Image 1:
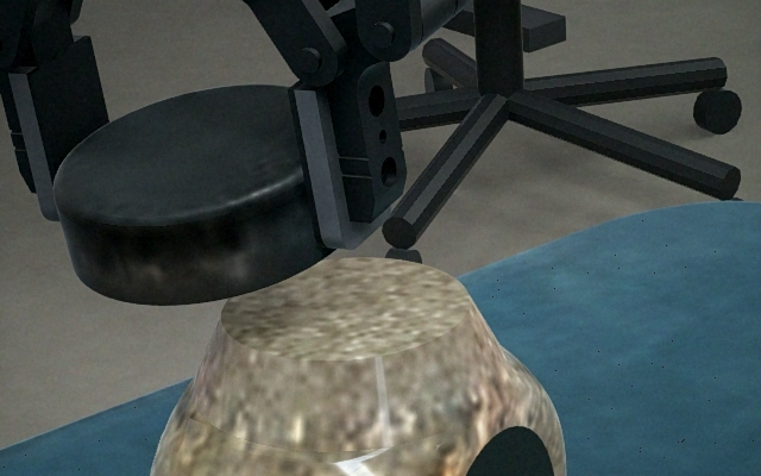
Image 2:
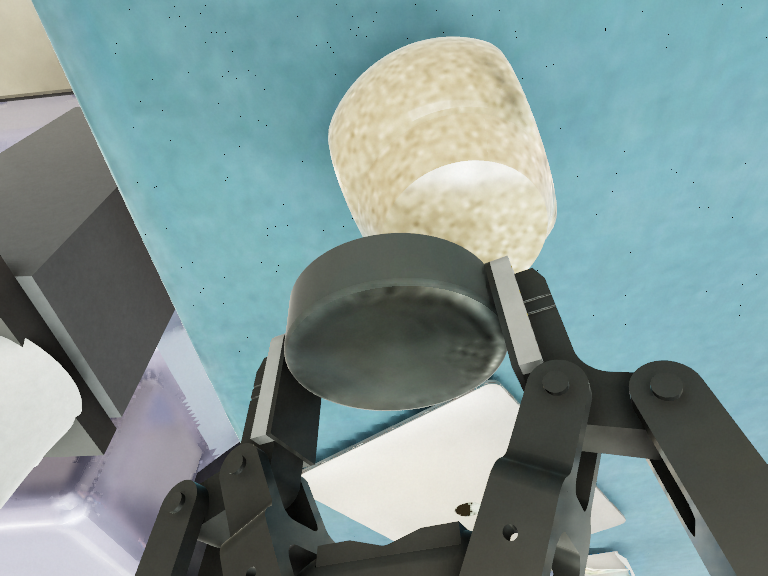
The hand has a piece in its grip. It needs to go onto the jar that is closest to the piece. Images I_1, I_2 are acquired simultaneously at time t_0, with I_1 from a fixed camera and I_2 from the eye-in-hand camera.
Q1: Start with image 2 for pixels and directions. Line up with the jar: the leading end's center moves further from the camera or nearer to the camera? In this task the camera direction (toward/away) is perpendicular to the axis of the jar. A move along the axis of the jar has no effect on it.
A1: nearer
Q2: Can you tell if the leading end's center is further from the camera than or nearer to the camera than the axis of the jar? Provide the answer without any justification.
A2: further
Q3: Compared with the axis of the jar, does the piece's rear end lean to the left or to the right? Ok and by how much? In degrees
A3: 1° left
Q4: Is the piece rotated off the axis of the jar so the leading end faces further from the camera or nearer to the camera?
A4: nearer
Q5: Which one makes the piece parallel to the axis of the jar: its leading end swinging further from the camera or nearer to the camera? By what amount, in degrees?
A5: 9° further
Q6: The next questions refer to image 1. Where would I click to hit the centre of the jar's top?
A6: (345, 306)
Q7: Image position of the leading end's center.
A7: (218, 227)
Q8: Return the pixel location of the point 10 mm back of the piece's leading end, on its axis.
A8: (209, 187)
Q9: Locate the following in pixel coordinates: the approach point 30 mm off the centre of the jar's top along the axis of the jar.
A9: (335, 177)
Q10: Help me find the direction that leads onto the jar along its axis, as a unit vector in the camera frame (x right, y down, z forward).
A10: [0.06, 0.92, 0.38]
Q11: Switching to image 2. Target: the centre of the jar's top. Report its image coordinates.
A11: (464, 239)
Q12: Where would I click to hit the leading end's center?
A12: (393, 309)
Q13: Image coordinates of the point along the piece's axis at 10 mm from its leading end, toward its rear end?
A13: (395, 335)
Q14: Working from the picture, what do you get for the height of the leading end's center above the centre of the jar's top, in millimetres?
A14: 15.9
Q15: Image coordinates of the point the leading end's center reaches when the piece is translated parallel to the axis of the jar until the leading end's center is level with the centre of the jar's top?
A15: (391, 279)
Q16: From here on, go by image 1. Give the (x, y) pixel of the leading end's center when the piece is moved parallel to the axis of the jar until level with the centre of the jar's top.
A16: (225, 294)
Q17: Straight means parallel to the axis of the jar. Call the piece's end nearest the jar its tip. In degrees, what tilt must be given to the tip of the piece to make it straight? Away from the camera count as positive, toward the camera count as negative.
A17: -5°
